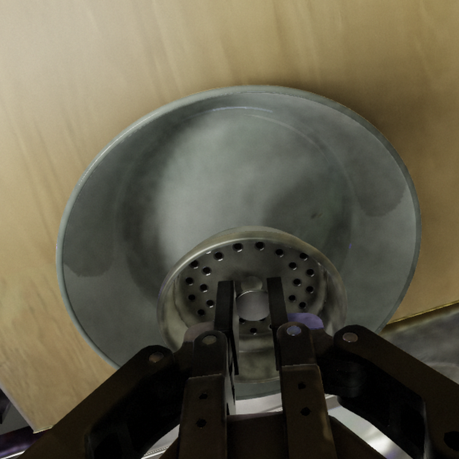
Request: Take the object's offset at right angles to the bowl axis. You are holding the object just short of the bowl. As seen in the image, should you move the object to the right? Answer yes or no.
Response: Yes

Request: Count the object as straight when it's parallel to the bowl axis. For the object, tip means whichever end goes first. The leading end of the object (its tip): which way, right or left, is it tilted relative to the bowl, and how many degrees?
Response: Right, 7°

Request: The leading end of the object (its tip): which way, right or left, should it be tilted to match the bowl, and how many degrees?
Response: Left, 7°
